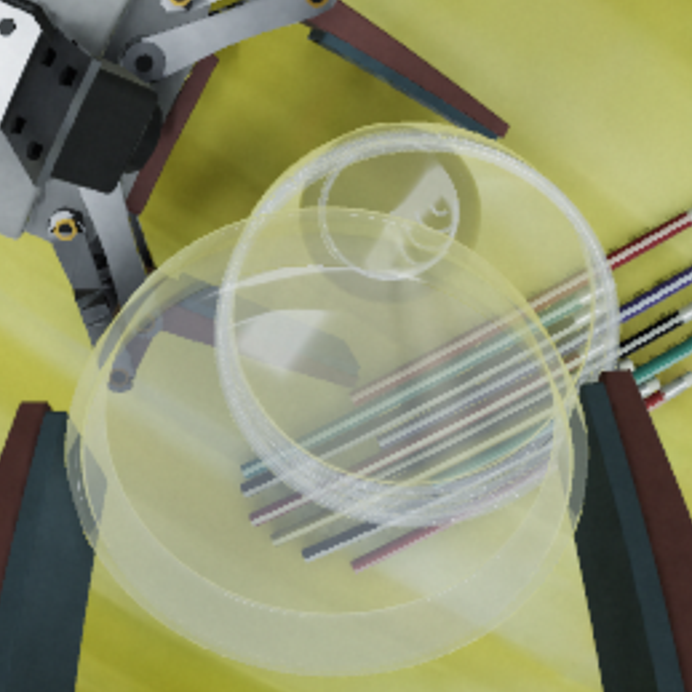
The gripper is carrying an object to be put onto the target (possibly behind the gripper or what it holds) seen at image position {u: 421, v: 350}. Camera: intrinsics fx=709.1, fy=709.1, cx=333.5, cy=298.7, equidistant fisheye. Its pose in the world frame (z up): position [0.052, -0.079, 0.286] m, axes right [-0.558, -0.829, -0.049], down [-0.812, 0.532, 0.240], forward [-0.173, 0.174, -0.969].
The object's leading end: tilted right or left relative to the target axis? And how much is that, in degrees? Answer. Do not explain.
1° left
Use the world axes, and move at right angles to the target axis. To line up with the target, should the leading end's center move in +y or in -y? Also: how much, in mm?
18 mm -y
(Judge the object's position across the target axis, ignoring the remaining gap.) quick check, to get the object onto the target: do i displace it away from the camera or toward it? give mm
toward the camera, 11 mm
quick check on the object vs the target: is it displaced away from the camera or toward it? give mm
away from the camera, 11 mm
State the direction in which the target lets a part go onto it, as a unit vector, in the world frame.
[0.00, 0.00, -1.00]
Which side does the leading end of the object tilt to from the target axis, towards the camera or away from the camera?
towards
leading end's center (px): (327, 447)
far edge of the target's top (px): (419, 530)
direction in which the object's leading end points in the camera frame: [0.03, -0.32, 0.95]
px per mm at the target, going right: 6.3
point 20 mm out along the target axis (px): (431, 397)
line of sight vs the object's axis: 31°
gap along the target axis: 11 mm
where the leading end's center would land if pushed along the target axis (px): (331, 417)
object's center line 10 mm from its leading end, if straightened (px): (323, 479)
